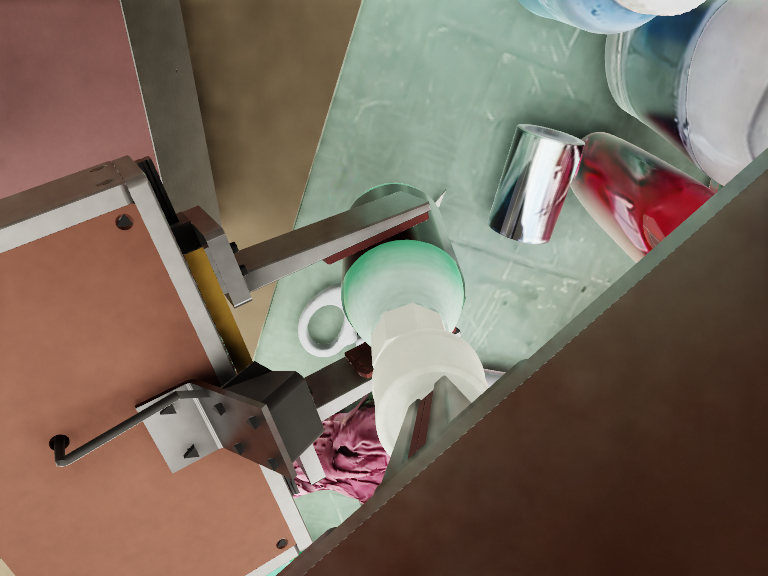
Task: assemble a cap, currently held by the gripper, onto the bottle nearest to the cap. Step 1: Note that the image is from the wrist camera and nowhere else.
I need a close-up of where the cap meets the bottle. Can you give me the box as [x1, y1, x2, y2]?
[340, 240, 590, 490]
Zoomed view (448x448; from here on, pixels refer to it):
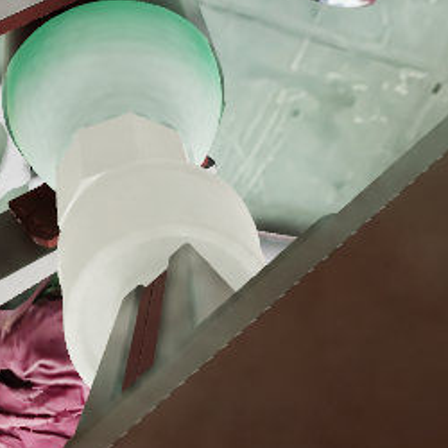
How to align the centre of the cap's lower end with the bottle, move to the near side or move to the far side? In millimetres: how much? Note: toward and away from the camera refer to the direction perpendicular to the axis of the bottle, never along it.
far side, 5.7 mm
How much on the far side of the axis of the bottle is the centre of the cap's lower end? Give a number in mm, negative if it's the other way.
-5.7
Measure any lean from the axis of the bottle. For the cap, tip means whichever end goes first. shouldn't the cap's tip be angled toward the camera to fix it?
yes
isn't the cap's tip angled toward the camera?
no
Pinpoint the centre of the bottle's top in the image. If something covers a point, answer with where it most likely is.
(133, 225)
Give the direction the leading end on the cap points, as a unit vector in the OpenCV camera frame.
[-0.02, -0.24, 0.97]
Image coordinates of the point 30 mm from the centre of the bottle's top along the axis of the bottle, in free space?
(151, 341)
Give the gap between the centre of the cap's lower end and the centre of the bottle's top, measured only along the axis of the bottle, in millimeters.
15.7 mm
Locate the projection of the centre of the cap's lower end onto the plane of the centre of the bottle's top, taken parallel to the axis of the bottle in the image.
(146, 195)
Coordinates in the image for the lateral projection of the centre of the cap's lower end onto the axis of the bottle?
(142, 282)
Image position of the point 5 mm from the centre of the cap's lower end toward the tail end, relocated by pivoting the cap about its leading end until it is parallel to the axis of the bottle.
(160, 269)
